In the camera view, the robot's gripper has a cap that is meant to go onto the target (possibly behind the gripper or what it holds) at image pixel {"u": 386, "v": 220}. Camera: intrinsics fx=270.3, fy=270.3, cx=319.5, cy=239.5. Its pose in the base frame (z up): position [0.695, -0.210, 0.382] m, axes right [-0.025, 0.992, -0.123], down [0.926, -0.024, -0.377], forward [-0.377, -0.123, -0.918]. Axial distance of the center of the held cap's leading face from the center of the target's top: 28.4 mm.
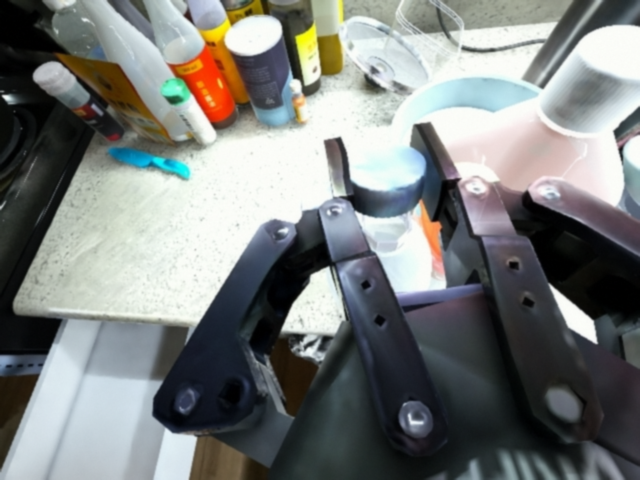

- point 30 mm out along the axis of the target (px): (393, 189)
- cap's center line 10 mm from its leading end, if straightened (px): (384, 178)
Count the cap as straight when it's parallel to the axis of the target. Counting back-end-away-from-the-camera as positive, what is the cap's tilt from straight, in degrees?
17 degrees
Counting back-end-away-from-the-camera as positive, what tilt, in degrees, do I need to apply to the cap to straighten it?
-17 degrees
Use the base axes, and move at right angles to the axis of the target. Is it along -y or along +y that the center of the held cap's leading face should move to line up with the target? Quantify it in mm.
+y, 4.6 mm
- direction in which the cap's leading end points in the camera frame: [0.14, 0.64, 0.75]
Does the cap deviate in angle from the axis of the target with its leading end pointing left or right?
right
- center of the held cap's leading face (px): (382, 191)
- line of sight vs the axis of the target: 27 degrees
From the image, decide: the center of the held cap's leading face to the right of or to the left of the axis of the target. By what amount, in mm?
left, 4.5 mm
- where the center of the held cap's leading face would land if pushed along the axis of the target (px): (377, 221)
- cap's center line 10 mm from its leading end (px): (383, 172)
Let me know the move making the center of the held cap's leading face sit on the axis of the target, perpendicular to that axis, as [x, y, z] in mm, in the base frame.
[0.0, 4.6, 0.0]
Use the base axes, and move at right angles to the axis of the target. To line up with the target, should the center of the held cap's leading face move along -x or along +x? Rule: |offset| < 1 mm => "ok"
ok
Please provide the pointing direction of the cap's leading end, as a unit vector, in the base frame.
[0.31, 0.03, -0.95]
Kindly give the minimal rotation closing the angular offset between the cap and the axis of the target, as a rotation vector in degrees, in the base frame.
[-2, 18, 0]
